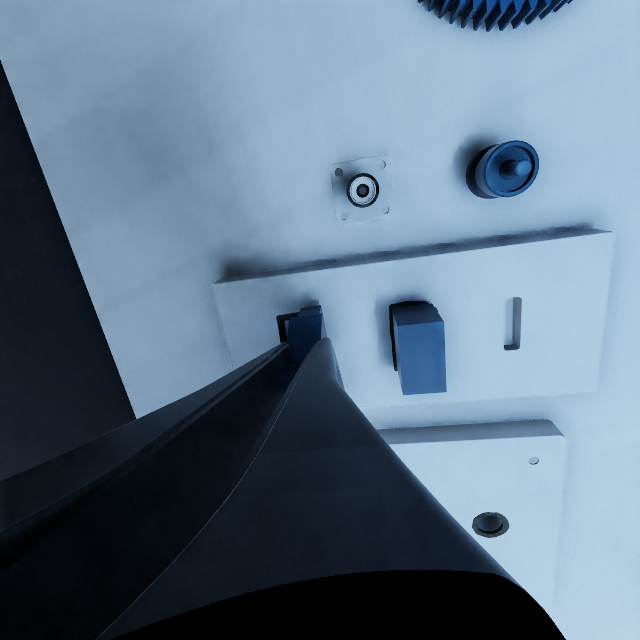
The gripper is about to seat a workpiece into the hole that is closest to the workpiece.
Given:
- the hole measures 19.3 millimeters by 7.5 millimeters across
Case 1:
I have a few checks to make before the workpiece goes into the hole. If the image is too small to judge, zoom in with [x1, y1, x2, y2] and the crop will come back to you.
[240, 250, 400, 410]
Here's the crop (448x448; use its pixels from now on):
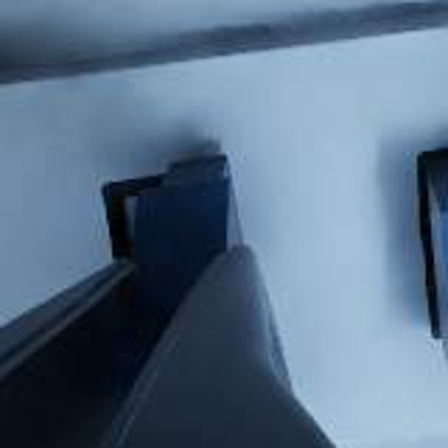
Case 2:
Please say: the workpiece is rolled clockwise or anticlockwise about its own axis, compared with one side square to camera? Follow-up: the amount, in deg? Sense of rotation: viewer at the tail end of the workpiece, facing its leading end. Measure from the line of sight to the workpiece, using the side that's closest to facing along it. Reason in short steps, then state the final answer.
Across its leading end, its midline runs from (185, 236) to (241, 229)
Square to the camera, that would run from (185, 226) to (241, 239)
So it's rolled about 22° anticlockwise
Answer: 22° anticlockwise
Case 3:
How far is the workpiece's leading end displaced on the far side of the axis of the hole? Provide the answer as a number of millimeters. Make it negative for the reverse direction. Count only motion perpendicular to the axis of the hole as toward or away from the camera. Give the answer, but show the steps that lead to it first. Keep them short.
Leading end at (213, 233), hole at (166, 270)
Gap along the axis ≈ 3.4 mm
Pushed straight in, it lands at (217, 221)
Its miss has a component of 62.6 px nearer to the camera
Scale that way ≈ 7.84 px/mm
Offset = 62.6 / 7.84 = 8.0 mm
Answer: -8.0
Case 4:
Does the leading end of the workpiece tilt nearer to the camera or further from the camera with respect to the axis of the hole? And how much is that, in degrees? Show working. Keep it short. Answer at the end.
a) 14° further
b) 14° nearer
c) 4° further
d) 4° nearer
If it were straight, the workpiece would be seen about 23° from end-on
It's seen about 27° from end-on
Its tail end leans 27 - 23 = 4° further from the camera, so its leading end points nearer to the camera
Answer: d
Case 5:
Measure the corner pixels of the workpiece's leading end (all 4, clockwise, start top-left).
(169, 162), (227, 154), (255, 299), (201, 306)
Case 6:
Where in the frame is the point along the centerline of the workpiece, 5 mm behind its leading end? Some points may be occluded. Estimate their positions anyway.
(209, 253)
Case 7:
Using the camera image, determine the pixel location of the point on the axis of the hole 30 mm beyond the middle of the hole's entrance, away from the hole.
(113, 408)
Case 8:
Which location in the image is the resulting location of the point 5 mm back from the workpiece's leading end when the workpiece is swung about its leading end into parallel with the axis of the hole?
(208, 250)
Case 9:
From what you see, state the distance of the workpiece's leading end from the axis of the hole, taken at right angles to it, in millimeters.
8.8
